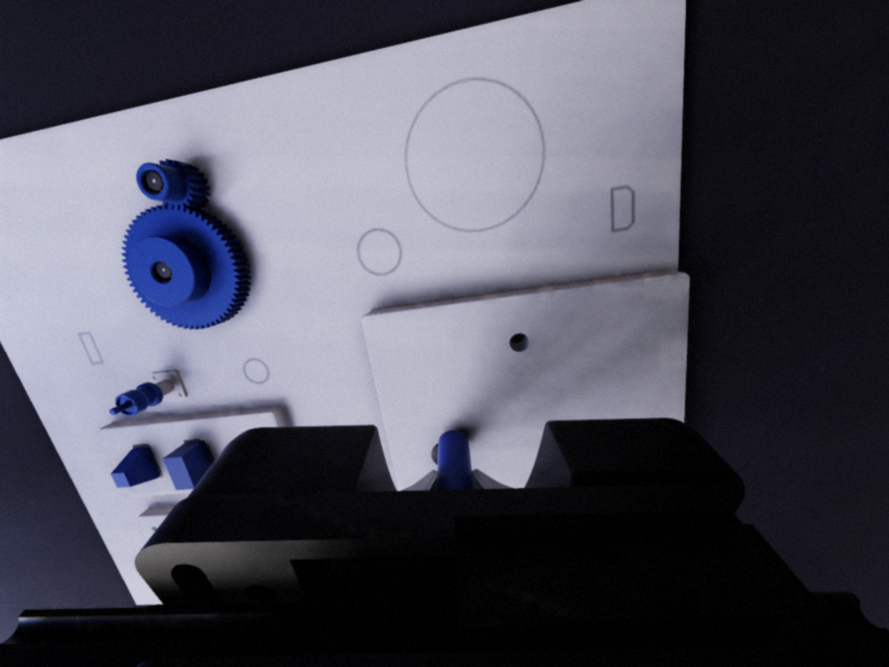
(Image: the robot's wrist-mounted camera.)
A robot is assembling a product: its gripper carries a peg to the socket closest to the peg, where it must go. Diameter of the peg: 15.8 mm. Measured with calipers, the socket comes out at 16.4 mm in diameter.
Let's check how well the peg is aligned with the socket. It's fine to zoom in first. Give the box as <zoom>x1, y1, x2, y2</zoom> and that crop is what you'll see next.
<zoom>370, 400, 520, 550</zoom>
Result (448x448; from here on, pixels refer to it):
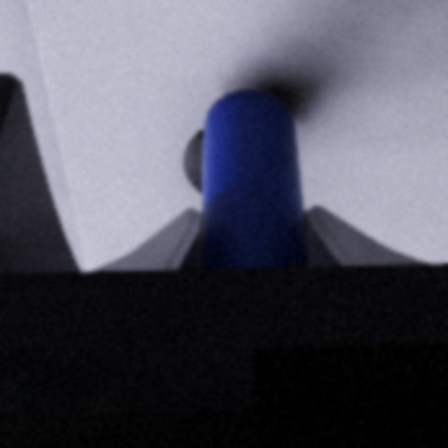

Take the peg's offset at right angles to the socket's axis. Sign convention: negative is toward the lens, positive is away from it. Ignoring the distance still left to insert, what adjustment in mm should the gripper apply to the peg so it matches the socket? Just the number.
11.1

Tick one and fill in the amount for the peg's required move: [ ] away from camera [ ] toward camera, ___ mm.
Away from camera, 11.1 mm

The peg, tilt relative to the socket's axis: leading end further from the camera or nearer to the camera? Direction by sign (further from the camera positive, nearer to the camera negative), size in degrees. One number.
-3

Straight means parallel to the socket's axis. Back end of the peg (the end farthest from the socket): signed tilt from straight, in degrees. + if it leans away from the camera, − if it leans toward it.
3°

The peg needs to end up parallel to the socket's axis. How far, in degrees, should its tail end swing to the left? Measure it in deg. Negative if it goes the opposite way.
+6

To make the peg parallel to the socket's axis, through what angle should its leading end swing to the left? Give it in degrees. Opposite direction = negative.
-6
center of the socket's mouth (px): (230, 164)
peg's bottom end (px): (249, 125)
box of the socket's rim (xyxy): [184, 123, 276, 204]
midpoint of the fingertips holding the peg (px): (250, 232)
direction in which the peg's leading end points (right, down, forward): [0.00, -0.33, 0.94]
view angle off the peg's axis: 37°
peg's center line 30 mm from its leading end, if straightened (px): (235, 247)
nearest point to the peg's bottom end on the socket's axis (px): (228, 178)
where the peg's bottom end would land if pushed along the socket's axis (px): (250, 112)
